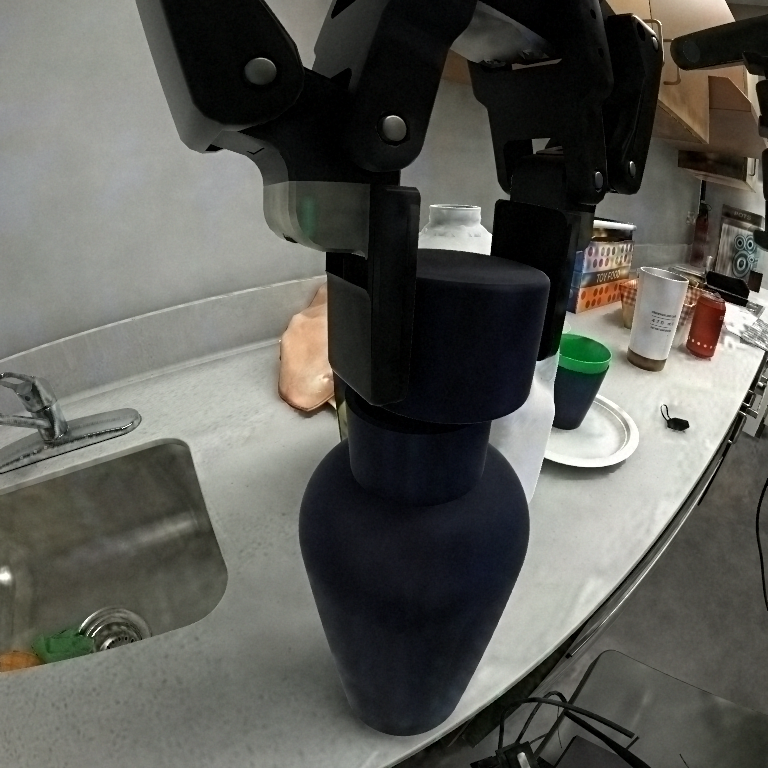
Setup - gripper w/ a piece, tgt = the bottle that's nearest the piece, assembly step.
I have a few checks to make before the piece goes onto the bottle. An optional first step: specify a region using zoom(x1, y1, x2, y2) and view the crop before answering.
zoom(310, 180, 620, 490)
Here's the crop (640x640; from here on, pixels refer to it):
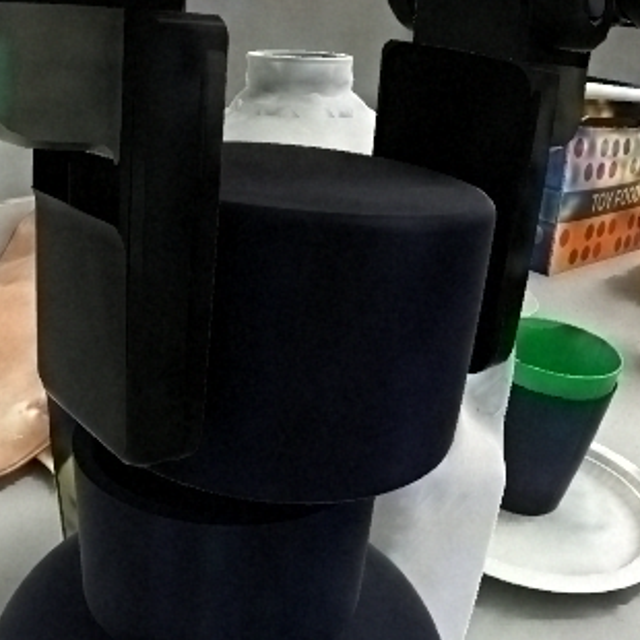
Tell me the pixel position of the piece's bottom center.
(270, 407)
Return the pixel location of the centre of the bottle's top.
(227, 434)
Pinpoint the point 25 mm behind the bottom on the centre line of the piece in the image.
(291, 191)
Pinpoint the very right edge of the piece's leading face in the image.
(448, 423)
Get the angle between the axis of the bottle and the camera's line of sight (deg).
60°
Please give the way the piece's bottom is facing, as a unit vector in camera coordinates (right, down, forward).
[-0.03, 0.89, 0.46]
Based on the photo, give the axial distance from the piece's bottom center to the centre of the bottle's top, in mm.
3.8 mm
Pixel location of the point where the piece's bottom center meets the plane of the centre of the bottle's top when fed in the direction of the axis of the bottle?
(269, 435)
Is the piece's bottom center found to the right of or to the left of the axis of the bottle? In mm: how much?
right, 4.9 mm
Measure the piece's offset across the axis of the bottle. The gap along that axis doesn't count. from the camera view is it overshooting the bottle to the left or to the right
to the right
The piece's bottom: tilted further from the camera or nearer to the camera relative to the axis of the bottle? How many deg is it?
nearer, 2°
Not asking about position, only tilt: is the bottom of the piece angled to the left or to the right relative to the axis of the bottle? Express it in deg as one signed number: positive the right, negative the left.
-3
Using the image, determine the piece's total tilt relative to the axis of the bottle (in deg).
3°
